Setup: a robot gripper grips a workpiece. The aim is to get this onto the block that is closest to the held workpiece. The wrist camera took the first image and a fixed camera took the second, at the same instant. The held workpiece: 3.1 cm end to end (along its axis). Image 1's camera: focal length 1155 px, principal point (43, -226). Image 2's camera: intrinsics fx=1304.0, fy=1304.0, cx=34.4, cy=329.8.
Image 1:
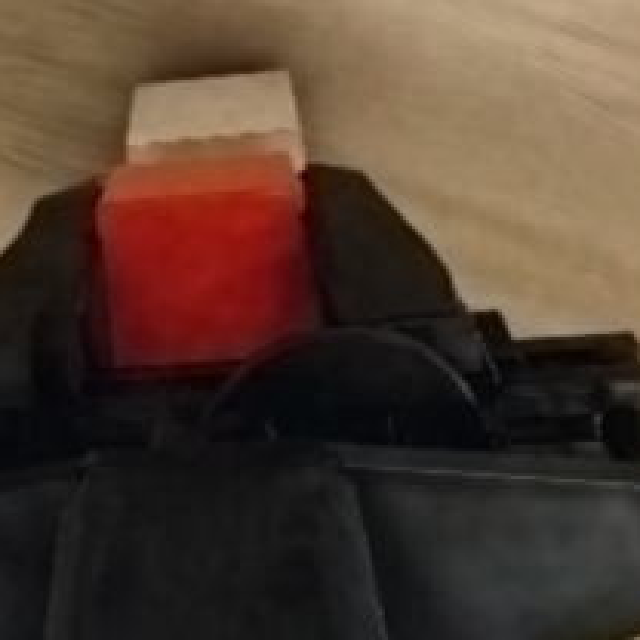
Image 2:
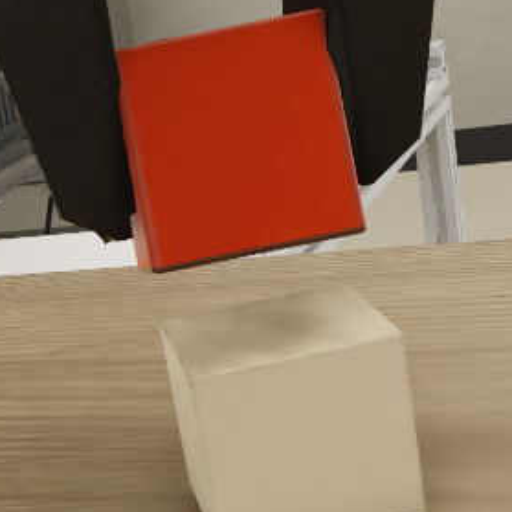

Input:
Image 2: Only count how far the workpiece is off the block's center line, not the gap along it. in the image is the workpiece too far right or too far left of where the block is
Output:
too far left

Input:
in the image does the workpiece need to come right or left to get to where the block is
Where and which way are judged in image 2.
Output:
right

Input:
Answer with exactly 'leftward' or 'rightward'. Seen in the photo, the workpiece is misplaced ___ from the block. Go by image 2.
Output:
leftward

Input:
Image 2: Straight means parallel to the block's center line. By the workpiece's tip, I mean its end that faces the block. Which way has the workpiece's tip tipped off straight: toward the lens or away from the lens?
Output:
Toward the lens, by 14°.

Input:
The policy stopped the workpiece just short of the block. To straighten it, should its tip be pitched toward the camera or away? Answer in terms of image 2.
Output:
Its tip should be pitched away from the camera.

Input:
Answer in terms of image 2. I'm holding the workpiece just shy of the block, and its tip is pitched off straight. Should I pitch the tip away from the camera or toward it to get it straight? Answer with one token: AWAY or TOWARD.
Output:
AWAY

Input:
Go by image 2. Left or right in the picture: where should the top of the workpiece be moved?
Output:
Right
